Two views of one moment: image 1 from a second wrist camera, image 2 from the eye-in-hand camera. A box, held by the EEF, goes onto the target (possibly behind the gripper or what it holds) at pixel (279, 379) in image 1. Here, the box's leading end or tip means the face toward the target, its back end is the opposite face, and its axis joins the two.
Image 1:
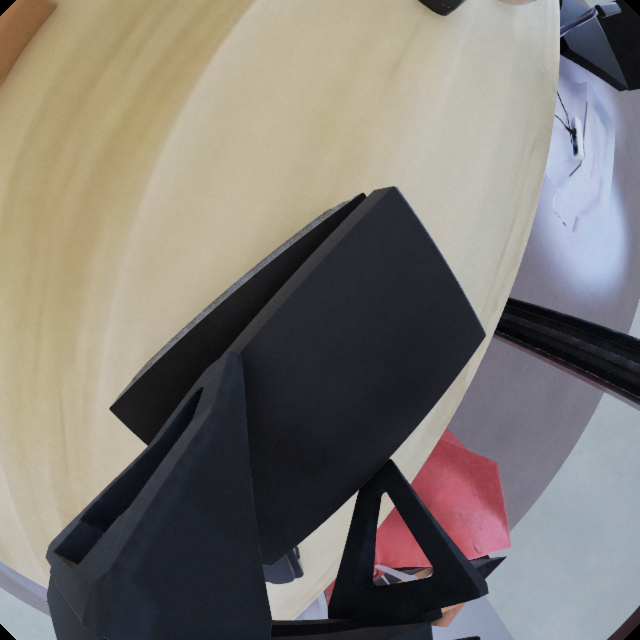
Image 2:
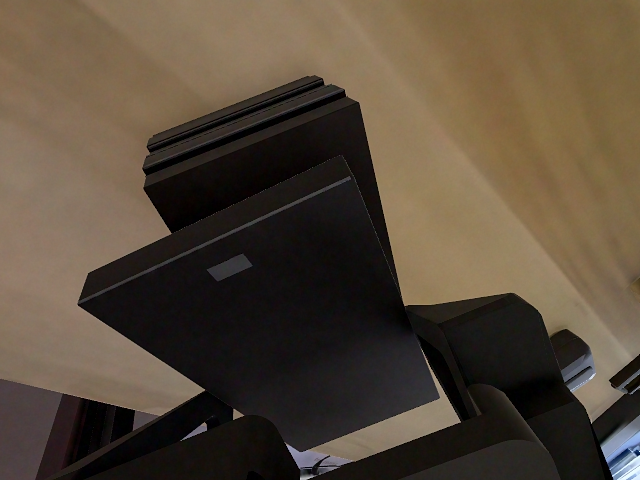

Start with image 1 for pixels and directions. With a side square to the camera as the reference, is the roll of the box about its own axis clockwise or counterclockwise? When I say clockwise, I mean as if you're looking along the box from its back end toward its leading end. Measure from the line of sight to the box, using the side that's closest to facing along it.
Counterclockwise
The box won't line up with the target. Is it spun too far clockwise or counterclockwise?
It's spun 8° too far counterclockwise.
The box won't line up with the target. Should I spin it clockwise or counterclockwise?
Spin it 8° clockwise.
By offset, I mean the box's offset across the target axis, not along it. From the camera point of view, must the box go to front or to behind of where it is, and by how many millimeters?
To front, 8 mm
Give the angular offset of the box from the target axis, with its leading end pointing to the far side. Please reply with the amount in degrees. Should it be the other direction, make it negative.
-3
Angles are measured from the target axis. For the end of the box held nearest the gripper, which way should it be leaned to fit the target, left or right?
left
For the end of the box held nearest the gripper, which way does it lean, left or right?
right
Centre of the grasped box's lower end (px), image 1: (307,414)
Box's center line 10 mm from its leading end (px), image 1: (316,427)
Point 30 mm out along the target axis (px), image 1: (285,412)
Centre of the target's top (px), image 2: (316,295)
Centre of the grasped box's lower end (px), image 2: (310,340)
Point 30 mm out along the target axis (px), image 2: (336,336)
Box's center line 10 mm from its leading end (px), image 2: (315,359)
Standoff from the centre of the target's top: 22 mm
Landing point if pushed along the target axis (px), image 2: (298,308)
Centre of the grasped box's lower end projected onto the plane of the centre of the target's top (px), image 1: (300,390)
